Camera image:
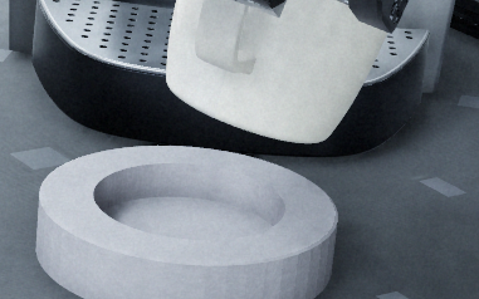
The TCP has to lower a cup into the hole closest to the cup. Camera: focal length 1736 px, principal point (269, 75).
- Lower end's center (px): (245, 112)

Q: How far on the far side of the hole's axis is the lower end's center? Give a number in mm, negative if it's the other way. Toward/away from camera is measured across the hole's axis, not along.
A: -10

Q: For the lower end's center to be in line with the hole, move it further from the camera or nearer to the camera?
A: Further
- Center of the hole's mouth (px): (189, 199)
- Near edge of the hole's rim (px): (184, 238)
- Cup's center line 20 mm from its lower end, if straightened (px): (251, 58)
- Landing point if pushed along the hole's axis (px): (235, 215)

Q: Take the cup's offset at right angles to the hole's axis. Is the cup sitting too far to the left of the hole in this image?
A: No

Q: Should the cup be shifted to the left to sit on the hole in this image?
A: Yes
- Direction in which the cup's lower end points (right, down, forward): [-0.33, 0.92, 0.19]

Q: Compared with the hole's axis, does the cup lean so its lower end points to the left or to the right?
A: Left

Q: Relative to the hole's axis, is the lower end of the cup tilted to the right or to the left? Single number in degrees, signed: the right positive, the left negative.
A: -13.6

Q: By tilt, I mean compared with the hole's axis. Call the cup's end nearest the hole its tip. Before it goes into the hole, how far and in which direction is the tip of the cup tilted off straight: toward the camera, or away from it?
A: 7.0° toward the camera

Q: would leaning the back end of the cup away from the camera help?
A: no
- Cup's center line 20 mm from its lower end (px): (264, 59)
